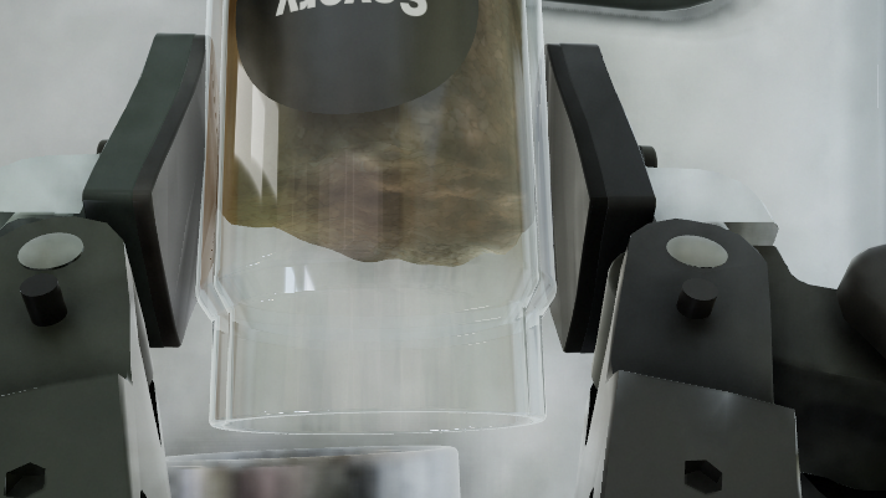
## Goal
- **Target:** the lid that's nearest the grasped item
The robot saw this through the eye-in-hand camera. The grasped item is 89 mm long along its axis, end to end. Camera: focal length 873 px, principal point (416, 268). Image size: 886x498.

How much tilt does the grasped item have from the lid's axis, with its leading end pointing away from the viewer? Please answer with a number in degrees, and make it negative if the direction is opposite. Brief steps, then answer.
Leading end at (379, 425)
50 mm back along its center line: (375, 38)
If it were straight, that would be at (367, 25)
The difference has a component of 11.6 px away from the viewer
At about 3.43 px/mm, that's 11.6 / 3.43 = 3.4 mm
Its rear end leans asin(3.4 / 50) = 4° that way, so its leading end points toward the viewer
Answer: -4

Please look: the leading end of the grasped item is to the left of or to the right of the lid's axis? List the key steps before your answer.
Leading end at (379, 425), lid at (303, 452)
Gap along the axis ≈ 3.5 mm
Pushed straight in, it lands at (380, 455)
Its miss has a component of 75.5 px to the right
Scale that way ≈ 7.69 px/mm
Offset = 75.5 / 7.69 = 9.8 mm
Answer: Right

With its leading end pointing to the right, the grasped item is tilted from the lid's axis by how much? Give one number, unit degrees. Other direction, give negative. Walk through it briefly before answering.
Leading end at (379, 425)
50 mm back along its center line: (375, 38)
If it were straight, that would be at (367, 25)
The difference has a component of 9.0 px to the right
At about 7.75 px/mm, that's 9.0 / 7.75 = 1.2 mm
Its rear end leans asin(1.2 / 50) = 1° that way, so its leading end points to the left
Answer: -1
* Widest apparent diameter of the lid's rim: 276 px
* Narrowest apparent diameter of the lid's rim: 9 px
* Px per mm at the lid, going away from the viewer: 0.3
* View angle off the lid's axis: 88°
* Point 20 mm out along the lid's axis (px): (301, 315)
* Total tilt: 4°
